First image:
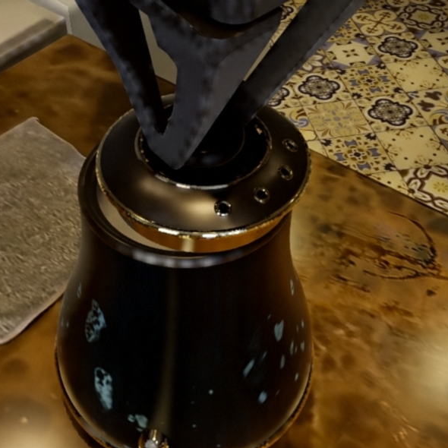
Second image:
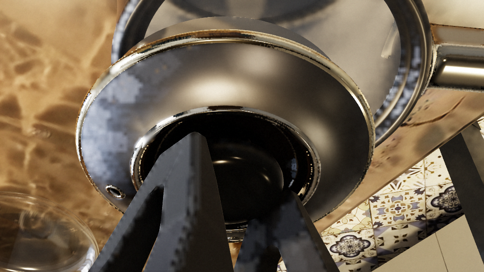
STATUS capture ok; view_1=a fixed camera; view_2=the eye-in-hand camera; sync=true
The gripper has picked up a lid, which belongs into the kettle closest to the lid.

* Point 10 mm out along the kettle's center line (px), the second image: (273, 106)
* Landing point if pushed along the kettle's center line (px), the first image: (199, 198)
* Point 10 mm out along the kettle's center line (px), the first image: (185, 157)
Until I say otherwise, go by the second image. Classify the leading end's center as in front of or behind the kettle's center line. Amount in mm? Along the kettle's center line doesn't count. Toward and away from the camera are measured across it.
Behind, 6.4 mm
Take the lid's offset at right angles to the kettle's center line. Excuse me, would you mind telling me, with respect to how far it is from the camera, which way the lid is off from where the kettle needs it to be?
Too far from the camera
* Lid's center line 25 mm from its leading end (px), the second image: (225, 186)
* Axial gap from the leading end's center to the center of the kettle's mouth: 7.8 mm
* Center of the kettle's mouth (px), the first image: (184, 175)
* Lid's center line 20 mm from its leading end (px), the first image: (202, 144)
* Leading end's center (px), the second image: (226, 119)
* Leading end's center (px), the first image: (200, 184)
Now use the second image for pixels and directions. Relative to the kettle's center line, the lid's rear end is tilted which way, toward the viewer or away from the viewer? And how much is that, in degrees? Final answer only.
Away, 0.1 degrees
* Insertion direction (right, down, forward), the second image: [-0.02, -0.70, 0.71]
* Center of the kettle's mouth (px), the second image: (271, 83)
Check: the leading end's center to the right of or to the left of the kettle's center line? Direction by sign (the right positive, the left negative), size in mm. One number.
-13.3
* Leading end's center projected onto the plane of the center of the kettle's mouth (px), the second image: (226, 101)
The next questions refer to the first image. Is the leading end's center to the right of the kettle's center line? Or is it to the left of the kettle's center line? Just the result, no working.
Right
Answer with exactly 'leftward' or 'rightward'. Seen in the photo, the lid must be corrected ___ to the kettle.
leftward
